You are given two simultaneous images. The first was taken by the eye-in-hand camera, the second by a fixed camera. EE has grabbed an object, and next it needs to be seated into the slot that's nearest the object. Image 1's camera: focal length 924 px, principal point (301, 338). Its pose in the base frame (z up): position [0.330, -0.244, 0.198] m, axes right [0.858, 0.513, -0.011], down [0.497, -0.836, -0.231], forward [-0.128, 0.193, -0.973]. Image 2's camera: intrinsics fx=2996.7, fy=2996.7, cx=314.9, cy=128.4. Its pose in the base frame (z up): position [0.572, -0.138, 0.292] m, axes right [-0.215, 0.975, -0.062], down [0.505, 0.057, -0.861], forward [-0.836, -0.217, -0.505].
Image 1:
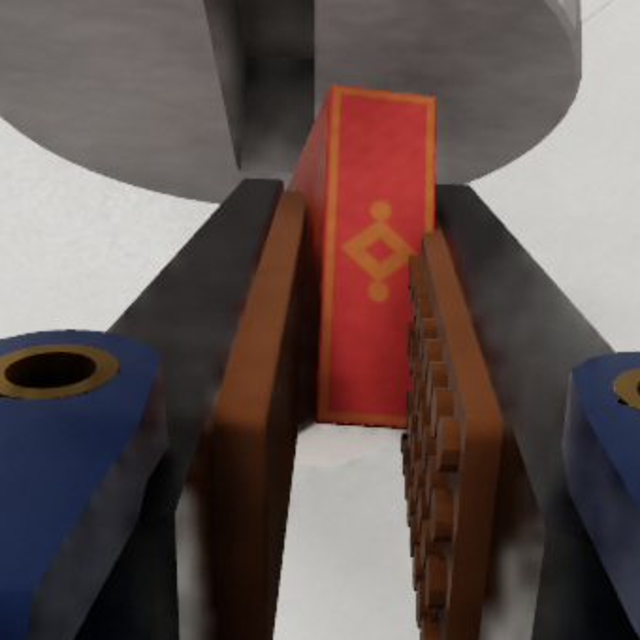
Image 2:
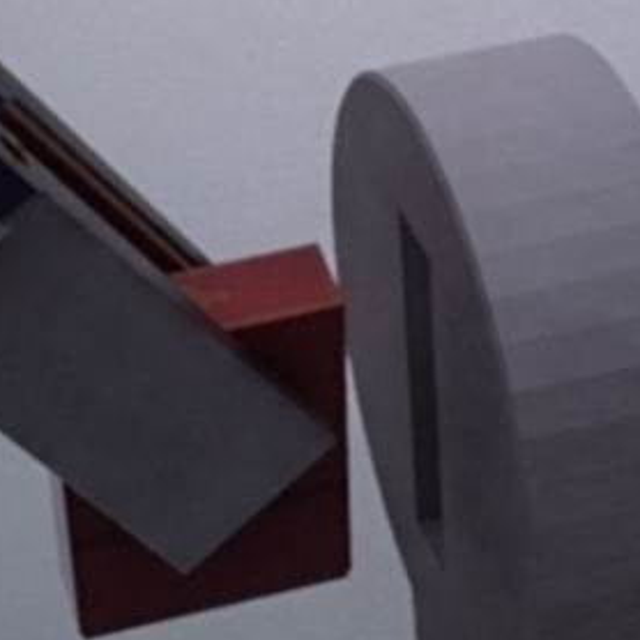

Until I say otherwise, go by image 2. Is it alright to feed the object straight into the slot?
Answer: Not yet. Twist the object 10° anticlockwise, as seen from its back end. Shift the object 11.1 mm further from the camera. Then slide it straight in.
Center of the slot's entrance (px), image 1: (269, 101)
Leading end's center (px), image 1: (337, 175)
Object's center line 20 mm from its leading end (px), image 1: (330, 343)
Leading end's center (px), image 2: (336, 415)
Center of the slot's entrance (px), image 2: (422, 395)
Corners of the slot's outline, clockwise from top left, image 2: (398, 206), (429, 258), (446, 578), (416, 520)
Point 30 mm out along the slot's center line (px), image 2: (169, 450)
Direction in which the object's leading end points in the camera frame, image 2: [0.96, -0.20, 0.20]
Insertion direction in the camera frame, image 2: [0.96, -0.19, 0.21]
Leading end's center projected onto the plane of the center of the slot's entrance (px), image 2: (444, 391)
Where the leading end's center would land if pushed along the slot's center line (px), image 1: (341, 77)
